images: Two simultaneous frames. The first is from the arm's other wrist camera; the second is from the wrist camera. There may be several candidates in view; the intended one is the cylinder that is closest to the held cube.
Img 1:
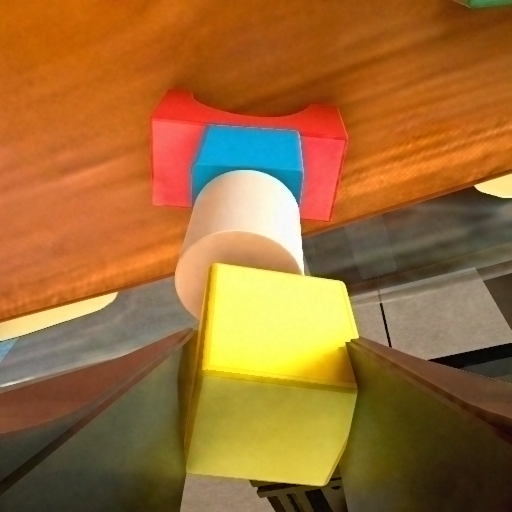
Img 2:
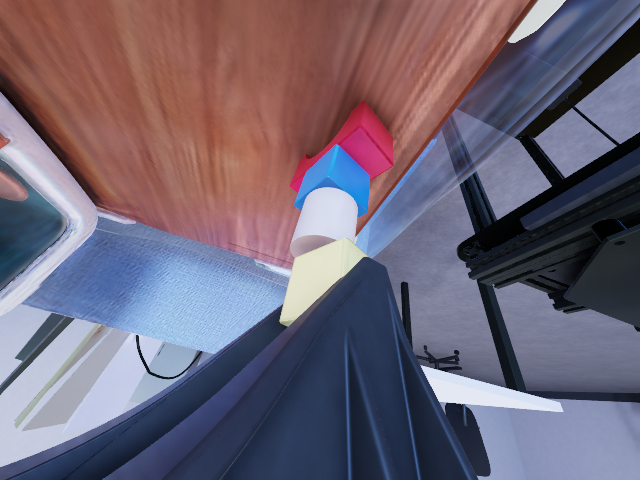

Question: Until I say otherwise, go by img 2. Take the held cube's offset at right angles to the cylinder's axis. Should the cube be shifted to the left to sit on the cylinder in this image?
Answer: Yes
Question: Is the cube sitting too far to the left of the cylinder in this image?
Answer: No
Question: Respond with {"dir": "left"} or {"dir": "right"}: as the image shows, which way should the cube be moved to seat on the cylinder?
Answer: {"dir": "left"}
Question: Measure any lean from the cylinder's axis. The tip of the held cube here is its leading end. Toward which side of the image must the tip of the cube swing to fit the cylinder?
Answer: Right
